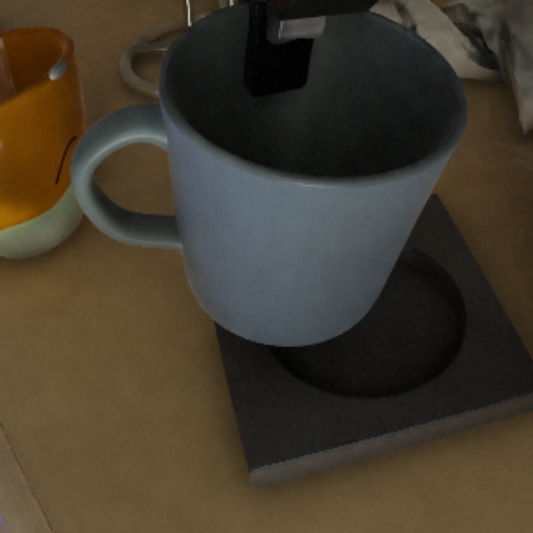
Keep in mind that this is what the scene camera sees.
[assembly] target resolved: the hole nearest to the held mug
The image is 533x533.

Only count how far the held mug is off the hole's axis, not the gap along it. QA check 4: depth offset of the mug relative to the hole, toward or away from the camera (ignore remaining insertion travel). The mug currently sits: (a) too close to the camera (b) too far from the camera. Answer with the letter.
b
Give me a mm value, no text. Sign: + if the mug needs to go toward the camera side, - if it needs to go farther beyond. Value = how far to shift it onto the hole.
7.7
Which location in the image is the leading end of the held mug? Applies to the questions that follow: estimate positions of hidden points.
[284, 259]
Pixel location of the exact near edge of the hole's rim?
[368, 398]
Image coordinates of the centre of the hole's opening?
[363, 308]
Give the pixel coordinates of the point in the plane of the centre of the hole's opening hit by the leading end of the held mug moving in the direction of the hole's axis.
[286, 293]
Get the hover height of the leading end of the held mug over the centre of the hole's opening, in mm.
20.5 mm
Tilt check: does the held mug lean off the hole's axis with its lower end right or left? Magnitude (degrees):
Left, 8.0 deg
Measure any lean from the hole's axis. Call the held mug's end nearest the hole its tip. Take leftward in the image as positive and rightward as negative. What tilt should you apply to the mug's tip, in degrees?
-8.0°
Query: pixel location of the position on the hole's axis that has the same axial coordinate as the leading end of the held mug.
[366, 273]
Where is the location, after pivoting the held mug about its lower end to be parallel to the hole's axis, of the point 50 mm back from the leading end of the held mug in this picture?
[280, 154]
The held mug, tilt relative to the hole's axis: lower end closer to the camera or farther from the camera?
Farther
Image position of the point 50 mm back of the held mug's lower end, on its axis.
[300, 167]
